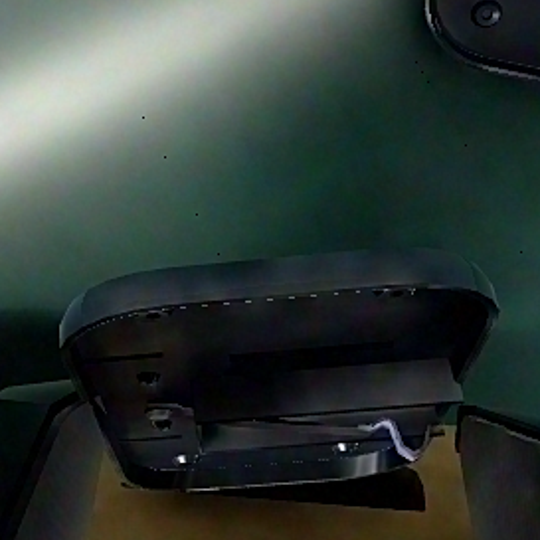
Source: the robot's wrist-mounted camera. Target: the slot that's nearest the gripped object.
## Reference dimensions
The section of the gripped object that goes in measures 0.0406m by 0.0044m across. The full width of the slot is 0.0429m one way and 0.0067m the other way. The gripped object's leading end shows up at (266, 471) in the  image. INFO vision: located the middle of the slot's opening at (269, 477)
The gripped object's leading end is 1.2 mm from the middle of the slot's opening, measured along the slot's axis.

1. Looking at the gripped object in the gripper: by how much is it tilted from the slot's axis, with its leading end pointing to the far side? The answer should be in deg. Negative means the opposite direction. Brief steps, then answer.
Leading end at (266, 471)
50 mm back along its center line: (270, 352)
If it were straight, that would be at (265, 247)
The difference has a component of 95.4 px to the near side
At about 7.61 px/mm, that's 95.4 / 7.61 = 12.5 mm
Its tail end leans asin(12.5 / 50) = 14° that way, so its leading end points to the far side
Final answer: 14

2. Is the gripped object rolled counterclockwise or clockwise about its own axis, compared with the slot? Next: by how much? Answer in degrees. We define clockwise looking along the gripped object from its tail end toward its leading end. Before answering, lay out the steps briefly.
Across its leading end, its midline runs from (164, 479) to (370, 463)
Matched to the slot, that would run from (164, 463) to (372, 480)
So it's rolled about 9° counterclockwise
Final answer: counterclockwise, 9°

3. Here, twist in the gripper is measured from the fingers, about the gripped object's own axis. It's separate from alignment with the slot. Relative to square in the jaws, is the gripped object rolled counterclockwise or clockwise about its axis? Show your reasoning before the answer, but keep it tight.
Across its leading end, its midline runs from (164, 479) to (370, 463)
Square in the fingers, that would run from (164, 465) to (372, 478)
So it's rolled about 8° counterclockwise
Final answer: counterclockwise

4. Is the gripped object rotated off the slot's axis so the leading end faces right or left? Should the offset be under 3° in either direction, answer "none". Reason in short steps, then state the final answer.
Leading end at (266, 471)
50 mm back along its center line: (270, 352)
If it were straight, that would be at (265, 247)
The difference has a component of 4.9 px right
At about 9.58 px/mm, that's 4.9 / 9.58 = 0.5 mm
Its tail end leans asin(0.5 / 50) = 1° that way, so its leading end points left
Final answer: none

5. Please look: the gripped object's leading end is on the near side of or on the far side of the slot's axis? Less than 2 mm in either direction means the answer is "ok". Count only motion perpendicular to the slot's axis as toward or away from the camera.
ok

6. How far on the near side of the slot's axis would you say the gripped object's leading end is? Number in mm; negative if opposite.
-0.3
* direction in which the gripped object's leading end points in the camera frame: [0.13, 0.52, 0.84]
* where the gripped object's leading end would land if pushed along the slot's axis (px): (266, 475)
